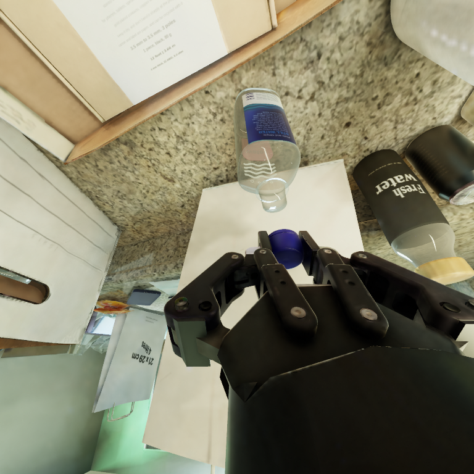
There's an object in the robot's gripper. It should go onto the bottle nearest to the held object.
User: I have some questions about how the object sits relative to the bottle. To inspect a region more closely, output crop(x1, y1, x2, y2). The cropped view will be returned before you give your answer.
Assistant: crop(230, 180, 340, 290)
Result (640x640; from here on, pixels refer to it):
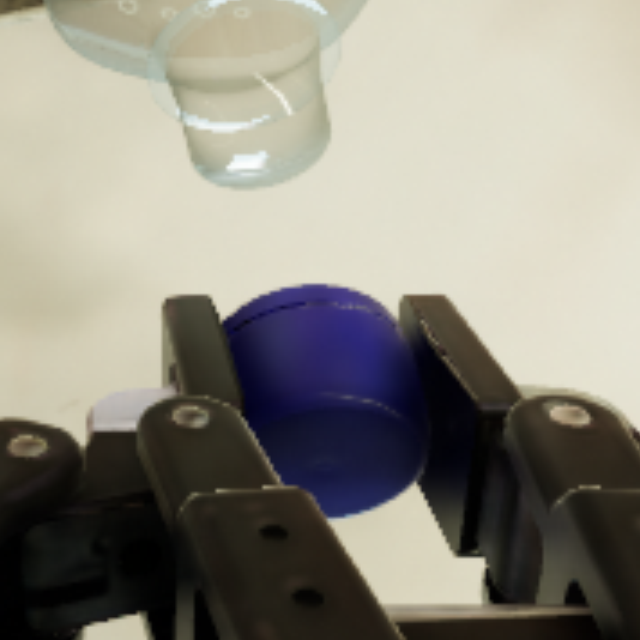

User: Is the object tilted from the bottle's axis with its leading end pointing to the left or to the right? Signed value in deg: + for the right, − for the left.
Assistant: 1

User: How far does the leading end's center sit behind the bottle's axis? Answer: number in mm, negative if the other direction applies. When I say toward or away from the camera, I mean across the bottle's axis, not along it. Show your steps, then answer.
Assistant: Leading end at x=302, y=349, bottle at x=259, y=145
Gap along the axis ≈ 37.1 mm
Pushed straight on, it lands at x=263, y=159
Its miss has a component of 14.3 px away from the viewer
Scale that way ≈ 3.88 px/mm
Offset = 14.3 / 3.88 = 3.7 mm
Answer: 3.7

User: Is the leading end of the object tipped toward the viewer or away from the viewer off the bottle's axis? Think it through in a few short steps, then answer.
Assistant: If it were straight, the object would be seen about 60° from end-on
It's seen about 48° from end-on
Its back end leans 60 - 48 = 12° toward the viewer, so its leading end points away from the viewer
Answer: Away
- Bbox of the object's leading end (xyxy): [205, 280, 401, 411]
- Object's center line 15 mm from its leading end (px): x=317, y=428
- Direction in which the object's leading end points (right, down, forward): [0.02, -0.72, 0.69]
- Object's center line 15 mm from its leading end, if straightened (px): x=320, y=440
